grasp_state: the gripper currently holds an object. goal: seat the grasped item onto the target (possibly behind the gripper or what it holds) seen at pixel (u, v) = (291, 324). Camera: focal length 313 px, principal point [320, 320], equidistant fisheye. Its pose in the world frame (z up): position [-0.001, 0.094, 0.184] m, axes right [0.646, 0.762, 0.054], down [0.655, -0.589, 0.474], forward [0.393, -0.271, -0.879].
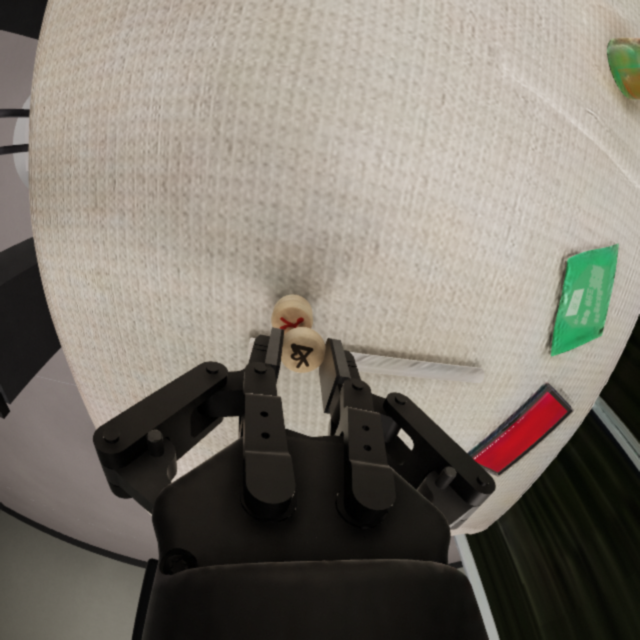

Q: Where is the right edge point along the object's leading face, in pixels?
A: [323, 345]
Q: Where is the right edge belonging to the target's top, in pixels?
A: [311, 325]
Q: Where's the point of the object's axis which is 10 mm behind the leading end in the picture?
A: [302, 354]
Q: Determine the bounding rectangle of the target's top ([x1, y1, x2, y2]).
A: [272, 307, 311, 341]
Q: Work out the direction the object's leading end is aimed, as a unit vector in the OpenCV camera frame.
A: [-0.06, -0.45, 0.89]
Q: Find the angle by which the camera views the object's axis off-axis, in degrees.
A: 31°
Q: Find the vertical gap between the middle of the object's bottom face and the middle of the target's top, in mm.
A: 15.8 mm
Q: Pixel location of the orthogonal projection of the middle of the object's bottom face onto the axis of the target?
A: [291, 339]
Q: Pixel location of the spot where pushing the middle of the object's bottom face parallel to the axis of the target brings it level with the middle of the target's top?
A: [301, 330]
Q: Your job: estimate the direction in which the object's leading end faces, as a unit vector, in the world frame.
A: [0.02, -0.02, -1.00]
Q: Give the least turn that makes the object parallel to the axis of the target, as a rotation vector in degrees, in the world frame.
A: [1, 1, 0]
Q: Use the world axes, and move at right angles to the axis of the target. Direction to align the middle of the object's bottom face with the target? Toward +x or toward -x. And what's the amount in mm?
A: -x, 6.8 mm
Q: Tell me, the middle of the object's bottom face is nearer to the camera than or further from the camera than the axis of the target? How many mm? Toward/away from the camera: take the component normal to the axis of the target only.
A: further, 3.6 mm
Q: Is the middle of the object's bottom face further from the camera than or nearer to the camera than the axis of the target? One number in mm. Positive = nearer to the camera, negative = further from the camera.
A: -3.6
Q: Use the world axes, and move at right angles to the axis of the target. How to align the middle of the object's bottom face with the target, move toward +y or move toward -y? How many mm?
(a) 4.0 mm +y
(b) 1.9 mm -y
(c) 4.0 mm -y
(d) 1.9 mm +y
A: b
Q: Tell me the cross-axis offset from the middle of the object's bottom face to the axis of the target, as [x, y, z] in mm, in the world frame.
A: [-6.8, -1.9, 0.0]
